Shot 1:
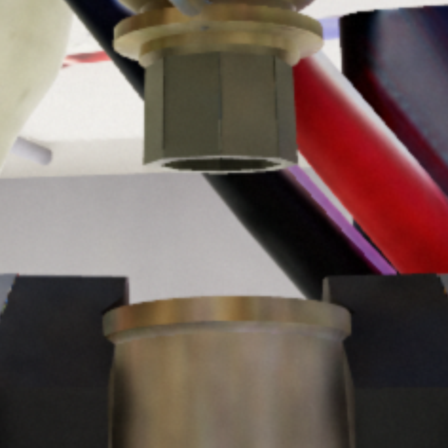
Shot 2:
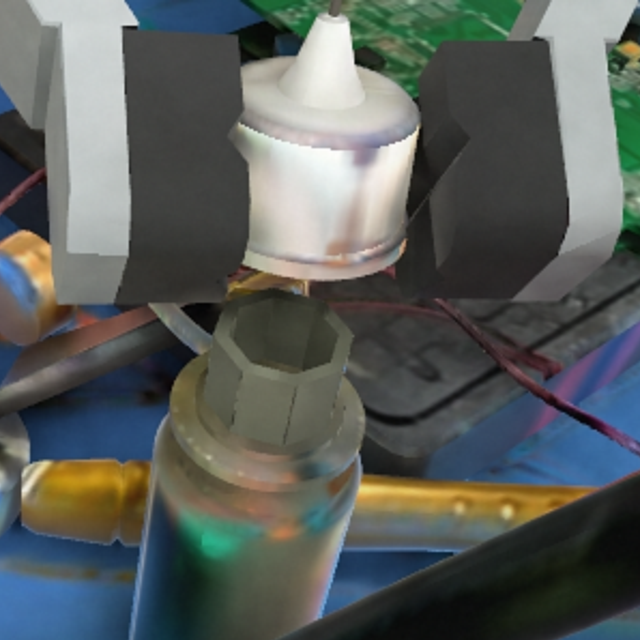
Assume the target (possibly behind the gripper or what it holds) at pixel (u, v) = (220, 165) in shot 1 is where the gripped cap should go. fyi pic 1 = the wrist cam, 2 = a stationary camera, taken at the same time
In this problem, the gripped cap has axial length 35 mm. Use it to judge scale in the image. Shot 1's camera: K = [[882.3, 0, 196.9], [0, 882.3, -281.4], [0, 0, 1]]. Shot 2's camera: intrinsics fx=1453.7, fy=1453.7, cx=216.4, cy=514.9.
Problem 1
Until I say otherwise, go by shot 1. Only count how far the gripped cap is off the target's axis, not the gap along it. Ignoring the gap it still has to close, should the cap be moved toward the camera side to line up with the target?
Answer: No
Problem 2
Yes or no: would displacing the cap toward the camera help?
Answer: No
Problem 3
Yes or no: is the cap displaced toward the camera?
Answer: Yes
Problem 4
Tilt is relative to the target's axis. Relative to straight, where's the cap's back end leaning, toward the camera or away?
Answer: It's leaning toward the camera.
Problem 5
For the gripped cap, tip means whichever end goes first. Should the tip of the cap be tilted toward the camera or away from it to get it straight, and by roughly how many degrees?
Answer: Toward the camera, 9°
